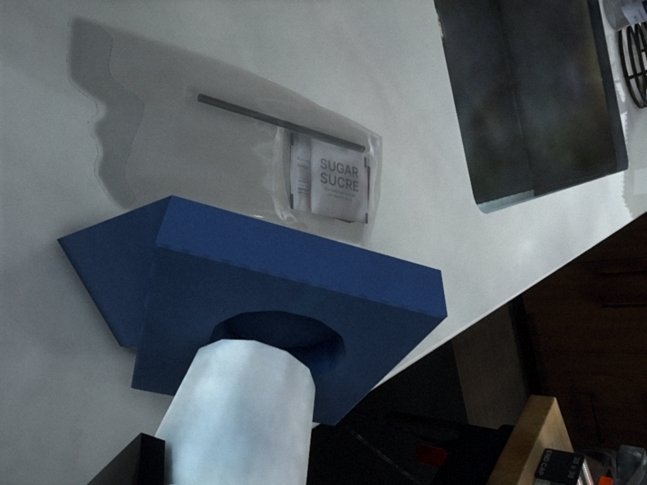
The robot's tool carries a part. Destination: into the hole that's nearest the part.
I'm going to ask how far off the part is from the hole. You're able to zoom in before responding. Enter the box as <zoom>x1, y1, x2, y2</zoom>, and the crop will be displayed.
<zoom>90, 185, 390, 485</zoom>
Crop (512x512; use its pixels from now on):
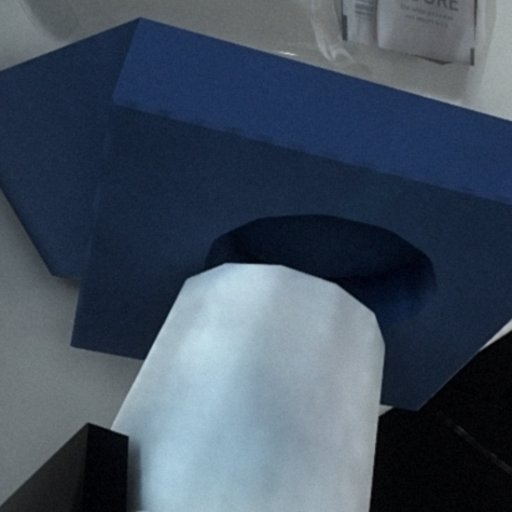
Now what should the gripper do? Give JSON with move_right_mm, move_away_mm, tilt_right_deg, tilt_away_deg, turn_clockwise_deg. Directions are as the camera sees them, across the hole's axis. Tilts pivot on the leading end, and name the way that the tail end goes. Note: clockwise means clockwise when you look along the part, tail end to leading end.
{"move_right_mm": 5.8, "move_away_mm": -10.6, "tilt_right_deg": 7, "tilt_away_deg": 2, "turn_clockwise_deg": 0}
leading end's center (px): [281, 320]
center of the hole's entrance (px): [321, 279]
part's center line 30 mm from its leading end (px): [232, 495]
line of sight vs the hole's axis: 61°
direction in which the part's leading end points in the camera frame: [0.15, -0.70, 0.70]
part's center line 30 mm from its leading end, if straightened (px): [255, 501]
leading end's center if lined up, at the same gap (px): [319, 295]
